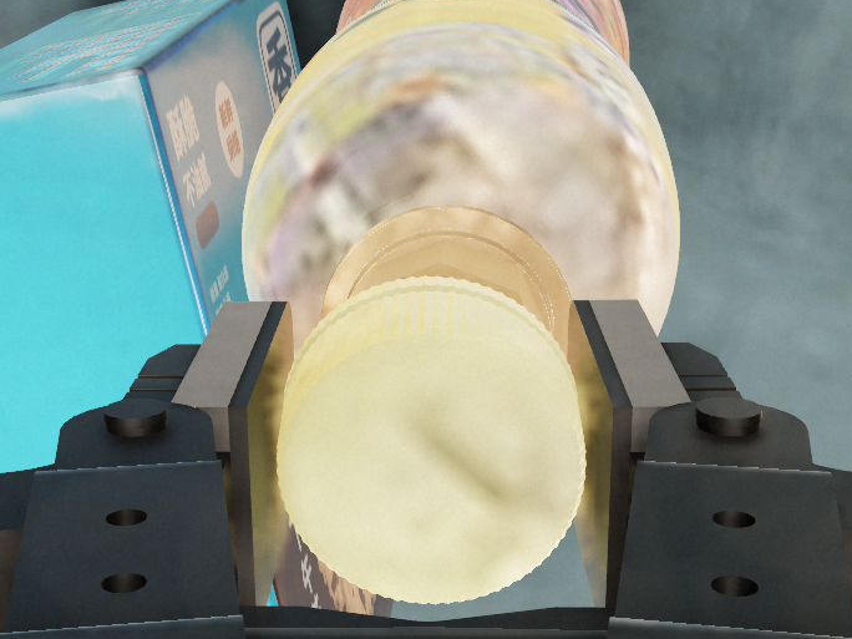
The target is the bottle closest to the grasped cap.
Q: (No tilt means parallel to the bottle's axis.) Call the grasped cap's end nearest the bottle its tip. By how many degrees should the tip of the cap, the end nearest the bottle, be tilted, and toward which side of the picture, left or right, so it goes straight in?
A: 4° to the right
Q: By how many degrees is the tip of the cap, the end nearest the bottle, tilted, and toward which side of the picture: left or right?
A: 4° to the left
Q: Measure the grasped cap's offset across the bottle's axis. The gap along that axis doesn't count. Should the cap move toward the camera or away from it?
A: away
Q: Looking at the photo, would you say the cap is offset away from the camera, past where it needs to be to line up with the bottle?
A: No
